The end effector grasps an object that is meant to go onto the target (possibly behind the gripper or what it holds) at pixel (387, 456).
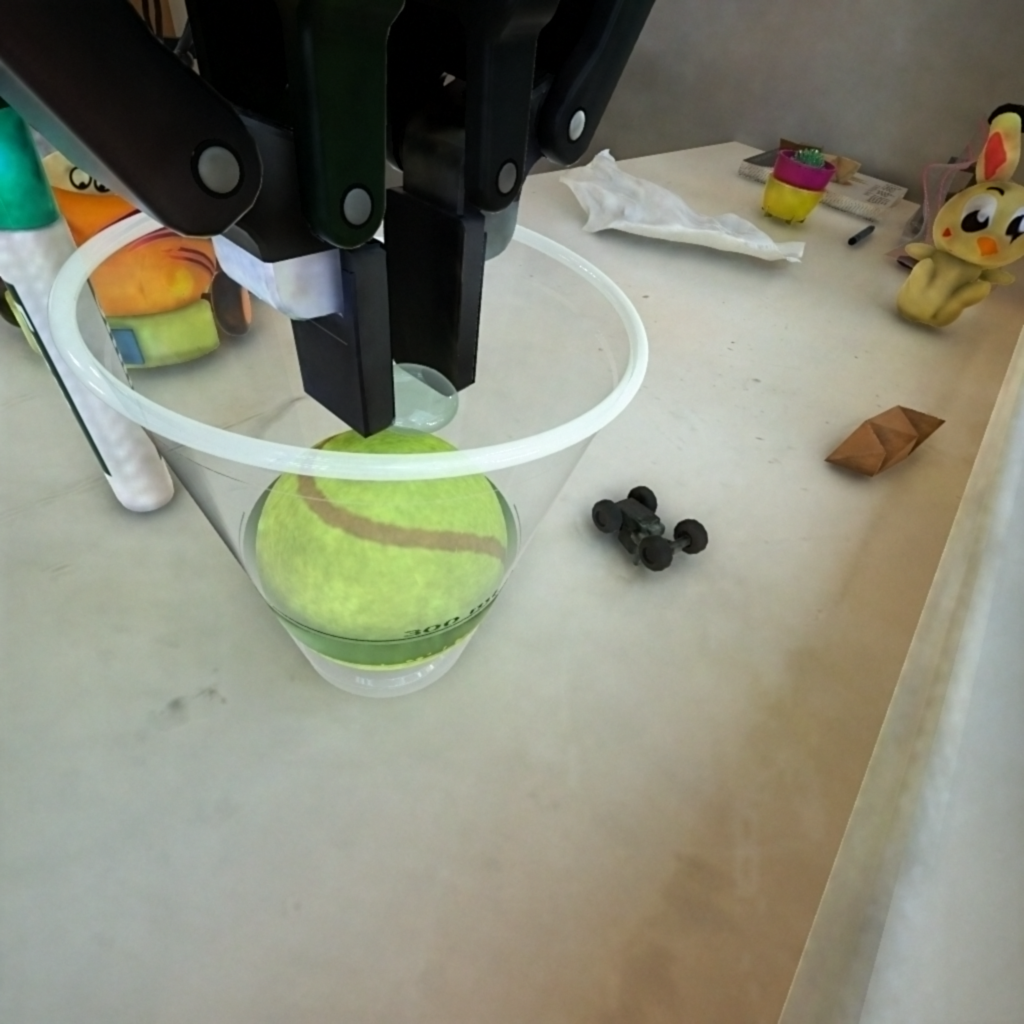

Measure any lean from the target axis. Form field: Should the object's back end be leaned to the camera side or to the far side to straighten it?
The back end should be leaned 3° to the far side.
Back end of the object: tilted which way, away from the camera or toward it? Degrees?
Toward the camera, 3°
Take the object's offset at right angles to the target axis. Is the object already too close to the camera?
No
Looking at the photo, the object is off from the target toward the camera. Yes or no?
No
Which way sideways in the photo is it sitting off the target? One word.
right
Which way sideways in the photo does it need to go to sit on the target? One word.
left
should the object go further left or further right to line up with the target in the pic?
further left
